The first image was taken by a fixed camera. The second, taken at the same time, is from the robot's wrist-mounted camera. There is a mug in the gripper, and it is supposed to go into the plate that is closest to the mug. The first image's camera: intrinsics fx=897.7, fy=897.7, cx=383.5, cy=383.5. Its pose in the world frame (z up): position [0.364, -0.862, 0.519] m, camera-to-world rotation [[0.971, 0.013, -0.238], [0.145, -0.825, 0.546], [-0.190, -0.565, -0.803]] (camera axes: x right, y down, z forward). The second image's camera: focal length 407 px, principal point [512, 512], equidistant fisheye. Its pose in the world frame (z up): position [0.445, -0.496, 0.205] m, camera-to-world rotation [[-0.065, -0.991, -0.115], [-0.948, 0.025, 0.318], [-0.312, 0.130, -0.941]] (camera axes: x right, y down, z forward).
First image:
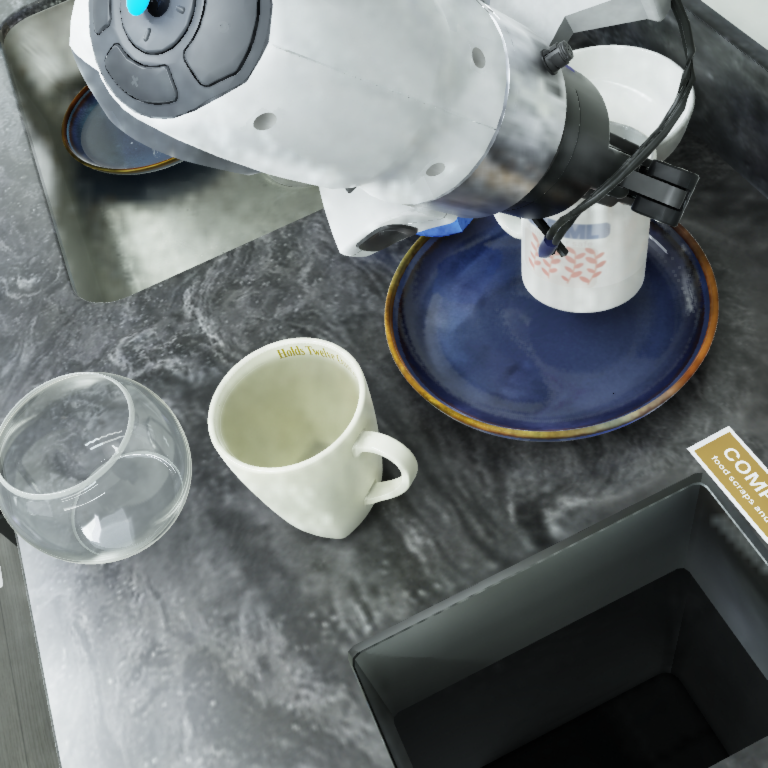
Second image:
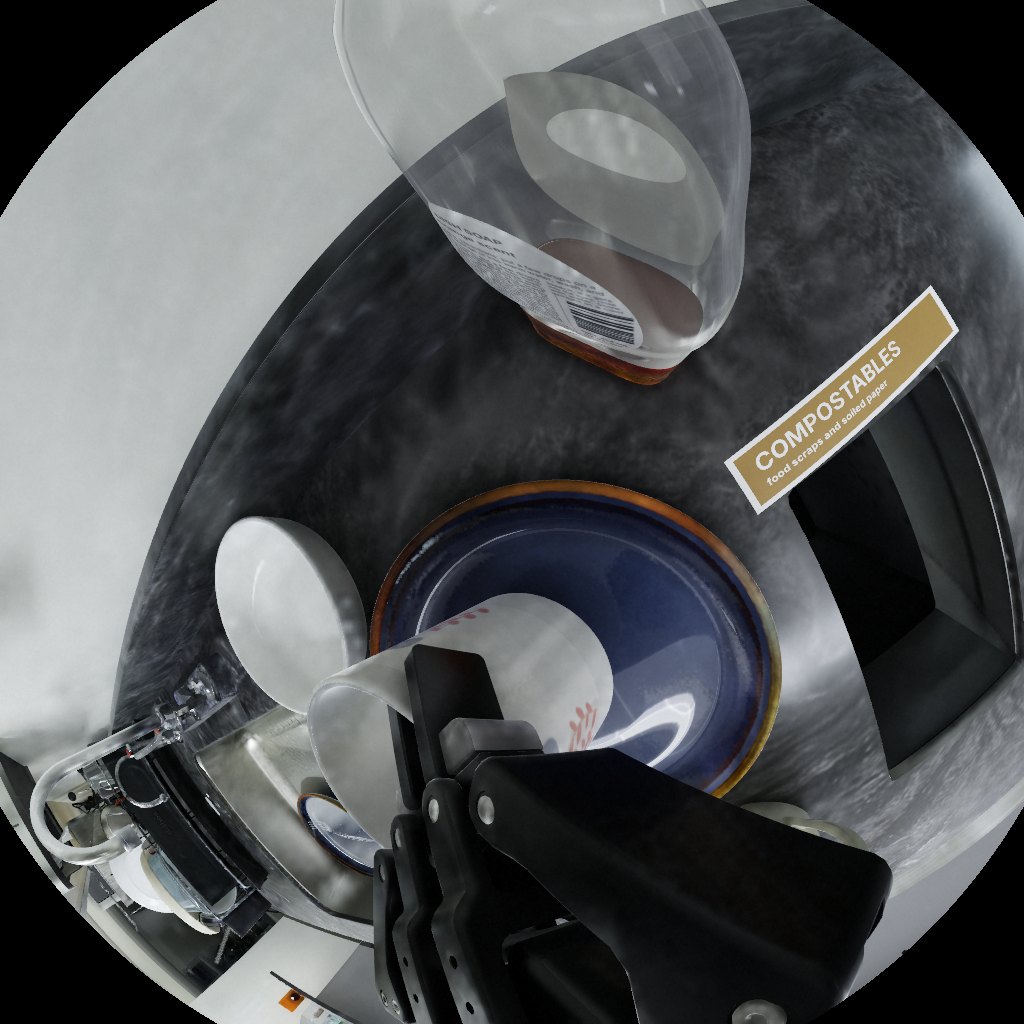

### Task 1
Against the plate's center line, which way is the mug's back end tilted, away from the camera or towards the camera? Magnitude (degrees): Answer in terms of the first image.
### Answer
10 degrees away
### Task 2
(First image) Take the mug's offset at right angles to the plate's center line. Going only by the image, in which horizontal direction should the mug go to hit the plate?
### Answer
Leftward
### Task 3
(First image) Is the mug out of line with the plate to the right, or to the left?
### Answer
right
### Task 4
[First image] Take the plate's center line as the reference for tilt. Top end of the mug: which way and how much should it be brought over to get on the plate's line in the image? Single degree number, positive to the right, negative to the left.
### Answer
-3°
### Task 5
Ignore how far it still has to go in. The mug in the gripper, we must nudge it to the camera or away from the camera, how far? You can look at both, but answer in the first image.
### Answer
To the camera, 9 mm.
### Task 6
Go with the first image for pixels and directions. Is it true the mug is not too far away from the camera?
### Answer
No
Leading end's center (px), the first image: [582, 275]
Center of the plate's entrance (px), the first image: [545, 298]
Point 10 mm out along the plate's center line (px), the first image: [545, 289]
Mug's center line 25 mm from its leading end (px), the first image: [583, 245]
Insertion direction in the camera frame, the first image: [0.19, 0.56, 0.80]
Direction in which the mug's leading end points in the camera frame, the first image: [0.12, 0.70, 0.70]
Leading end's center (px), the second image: [530, 673]
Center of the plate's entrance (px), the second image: [558, 704]
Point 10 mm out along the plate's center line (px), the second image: [553, 715]
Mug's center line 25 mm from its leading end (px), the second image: [503, 698]
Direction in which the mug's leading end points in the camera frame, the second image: [0.48, -0.09, 0.87]
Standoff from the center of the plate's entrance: 12 mm
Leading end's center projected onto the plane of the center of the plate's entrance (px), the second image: [536, 662]
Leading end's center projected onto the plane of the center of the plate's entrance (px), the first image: [582, 286]
